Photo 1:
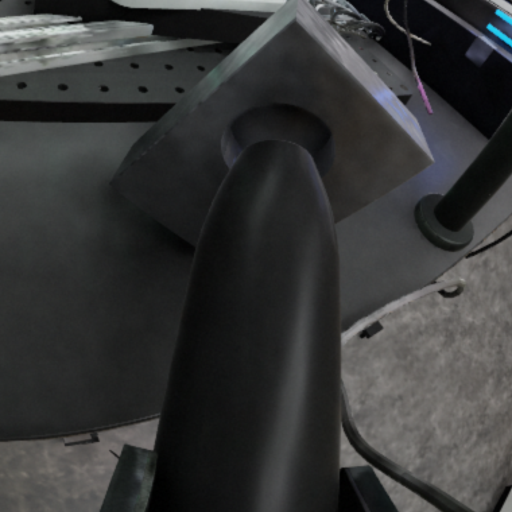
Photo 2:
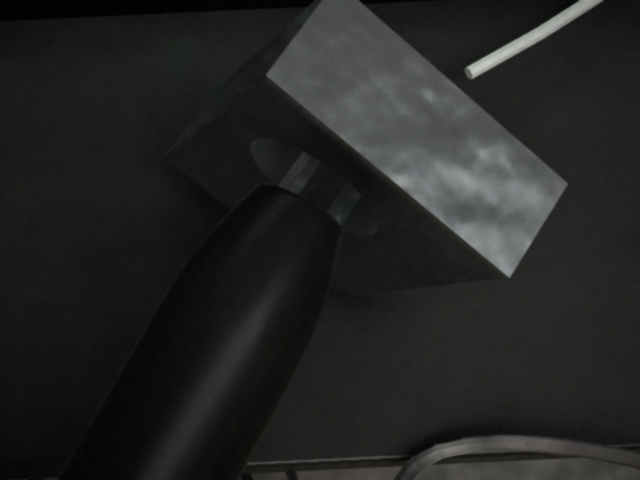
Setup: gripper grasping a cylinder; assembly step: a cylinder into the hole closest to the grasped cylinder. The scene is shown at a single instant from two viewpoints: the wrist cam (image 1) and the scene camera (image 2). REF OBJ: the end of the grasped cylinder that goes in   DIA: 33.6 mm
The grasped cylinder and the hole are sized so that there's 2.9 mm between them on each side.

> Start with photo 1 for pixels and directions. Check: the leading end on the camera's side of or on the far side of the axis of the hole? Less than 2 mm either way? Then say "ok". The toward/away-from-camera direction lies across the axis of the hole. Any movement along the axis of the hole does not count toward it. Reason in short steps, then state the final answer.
Photo 1: leading end at (276, 162), hole at (277, 151)
Photo 2: leading end at (302, 204), hole at (313, 188)
Let g be the gap along the axis, d the offset away from photo 1's camera, and s the offset to the right in photo 1
s ≈ -0.1 mm
In photo 1 it looks 3.5 mm out along the axis: 0.63 g + 0.78 d = 3.5
In photo 2 it looks 4.9 mm out along the axis: 0.95 g + 0.28 d - 0.15 s = 4.9
Solving: g = 5.0 mm, d = 0.4 mm
Answer: ok
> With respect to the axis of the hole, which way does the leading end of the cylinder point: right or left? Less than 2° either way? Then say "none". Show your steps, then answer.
Leading end at (276, 162)
50 mm back along its center line: (261, 307)
If it were straight, that would be at (259, 293)
The difference has a component of 3.7 px right
At about 4.15 px/mm, that's 3.7 / 4.15 = 0.9 mm
Its rear end leans asin(0.9 / 50) = 1° that way, so its leading end points left
Answer: none
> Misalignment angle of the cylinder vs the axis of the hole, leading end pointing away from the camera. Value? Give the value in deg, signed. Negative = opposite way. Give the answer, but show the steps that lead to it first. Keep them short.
Leading end at (276, 162)
50 mm back along its center line: (261, 307)
If it were straight, that would be at (259, 293)
The difference has a component of 15.7 px away from the camera
At about 1.84 px/mm, that's 15.7 / 1.84 = 8.5 mm
Its rear end leans asin(8.5 / 50) = 10° that way, so its leading end points towards the camera
Answer: -10
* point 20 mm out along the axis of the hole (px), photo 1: (272, 192)
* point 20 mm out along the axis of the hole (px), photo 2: (270, 249)
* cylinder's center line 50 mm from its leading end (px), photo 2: (205, 375)
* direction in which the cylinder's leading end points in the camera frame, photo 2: [0.48, -0.86, 0.14]
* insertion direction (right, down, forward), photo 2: [0.55, -0.79, 0.28]
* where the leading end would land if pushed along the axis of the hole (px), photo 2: (313, 188)
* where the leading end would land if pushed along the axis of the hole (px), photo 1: (277, 152)
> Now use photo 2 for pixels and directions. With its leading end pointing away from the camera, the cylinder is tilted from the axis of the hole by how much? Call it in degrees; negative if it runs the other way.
-8
